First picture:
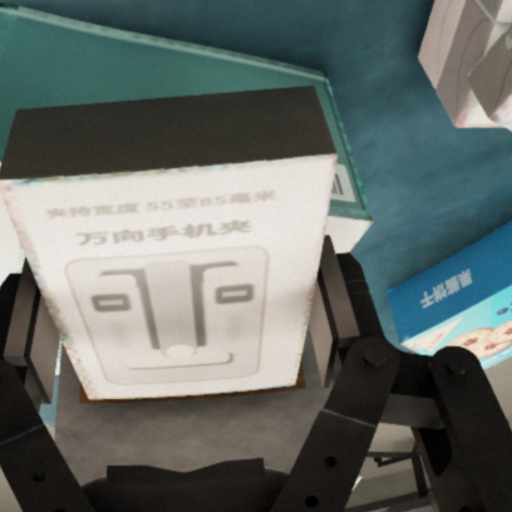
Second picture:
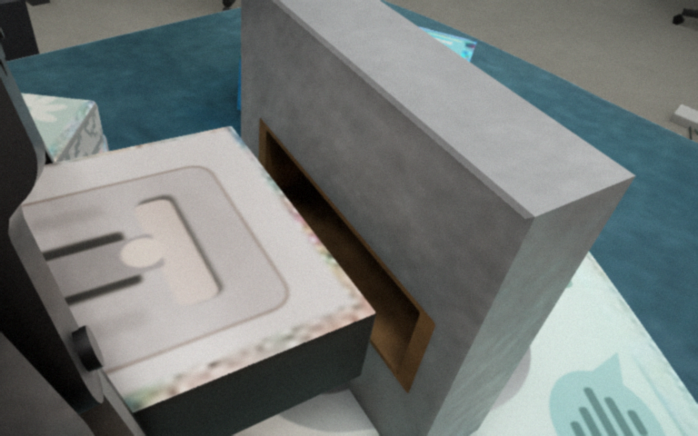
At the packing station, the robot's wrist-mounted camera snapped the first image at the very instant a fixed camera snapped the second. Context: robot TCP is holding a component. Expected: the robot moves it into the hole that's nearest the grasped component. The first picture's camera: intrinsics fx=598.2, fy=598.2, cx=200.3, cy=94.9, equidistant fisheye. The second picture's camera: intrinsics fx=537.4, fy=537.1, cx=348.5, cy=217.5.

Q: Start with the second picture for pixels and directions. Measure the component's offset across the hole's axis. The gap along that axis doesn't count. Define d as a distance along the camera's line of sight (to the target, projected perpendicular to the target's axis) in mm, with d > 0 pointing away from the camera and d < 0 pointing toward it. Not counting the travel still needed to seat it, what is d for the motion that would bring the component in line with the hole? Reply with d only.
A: 3
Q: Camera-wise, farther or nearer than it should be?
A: Nearer
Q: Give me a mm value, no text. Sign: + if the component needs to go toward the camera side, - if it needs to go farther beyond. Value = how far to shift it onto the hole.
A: -3
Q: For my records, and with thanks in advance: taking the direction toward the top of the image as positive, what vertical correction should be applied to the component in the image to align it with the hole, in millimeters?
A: -4 mm
